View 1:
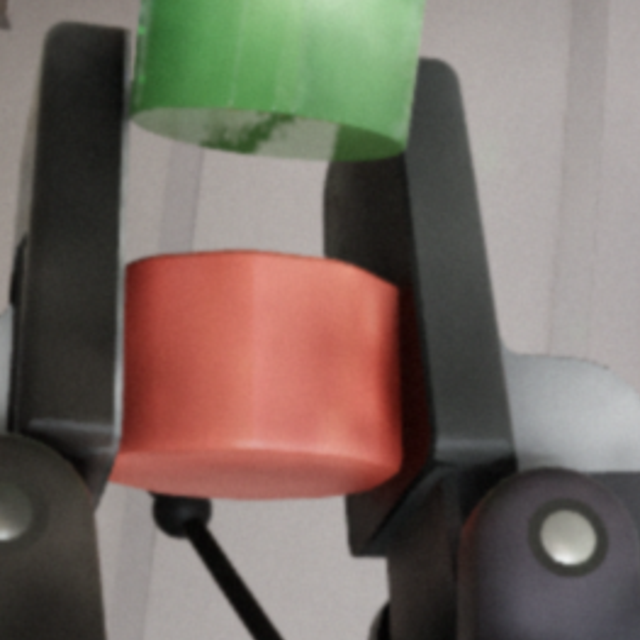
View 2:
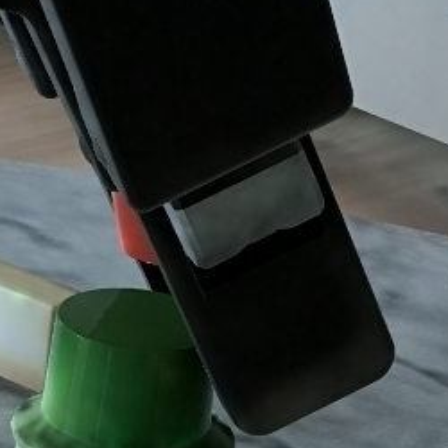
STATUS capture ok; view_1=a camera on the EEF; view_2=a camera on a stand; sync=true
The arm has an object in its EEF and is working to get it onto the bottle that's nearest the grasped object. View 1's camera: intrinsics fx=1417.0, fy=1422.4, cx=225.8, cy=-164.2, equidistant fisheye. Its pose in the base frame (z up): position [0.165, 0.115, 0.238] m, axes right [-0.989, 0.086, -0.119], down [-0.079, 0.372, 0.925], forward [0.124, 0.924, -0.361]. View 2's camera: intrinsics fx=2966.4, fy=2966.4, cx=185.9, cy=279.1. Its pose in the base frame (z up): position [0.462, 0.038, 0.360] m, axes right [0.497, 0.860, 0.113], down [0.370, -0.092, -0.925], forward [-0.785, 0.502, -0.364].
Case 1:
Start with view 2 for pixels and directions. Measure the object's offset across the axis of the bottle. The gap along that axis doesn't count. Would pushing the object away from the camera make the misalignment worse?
Yes

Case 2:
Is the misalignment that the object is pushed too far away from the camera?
Yes

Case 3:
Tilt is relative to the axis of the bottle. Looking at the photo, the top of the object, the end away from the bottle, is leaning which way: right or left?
left

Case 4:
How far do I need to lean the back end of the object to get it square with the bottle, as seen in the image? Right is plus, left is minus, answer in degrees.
15°

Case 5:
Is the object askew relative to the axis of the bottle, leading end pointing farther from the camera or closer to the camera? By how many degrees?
farther, 2 degrees

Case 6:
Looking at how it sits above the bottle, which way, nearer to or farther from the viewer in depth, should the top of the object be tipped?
Away from the viewer

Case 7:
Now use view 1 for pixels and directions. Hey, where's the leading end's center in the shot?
[245, 296]

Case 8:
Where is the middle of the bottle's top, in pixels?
[267, 137]

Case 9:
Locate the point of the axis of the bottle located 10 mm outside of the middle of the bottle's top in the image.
[251, 273]

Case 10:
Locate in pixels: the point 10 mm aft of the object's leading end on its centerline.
[242, 421]

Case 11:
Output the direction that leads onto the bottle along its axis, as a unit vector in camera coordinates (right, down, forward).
[0.12, -0.93, 0.36]

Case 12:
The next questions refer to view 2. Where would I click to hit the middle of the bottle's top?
[138, 318]

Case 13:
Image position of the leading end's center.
[213, 230]

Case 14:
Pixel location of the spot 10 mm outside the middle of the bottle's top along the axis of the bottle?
[147, 243]

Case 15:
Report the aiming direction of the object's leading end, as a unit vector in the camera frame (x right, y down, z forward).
[0.14, 0.91, 0.39]

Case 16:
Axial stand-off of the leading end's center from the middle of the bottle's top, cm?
1.1 cm

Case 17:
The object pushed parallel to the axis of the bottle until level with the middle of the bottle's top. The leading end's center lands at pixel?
[203, 314]

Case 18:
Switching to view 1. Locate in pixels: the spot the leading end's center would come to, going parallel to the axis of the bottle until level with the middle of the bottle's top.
[262, 154]
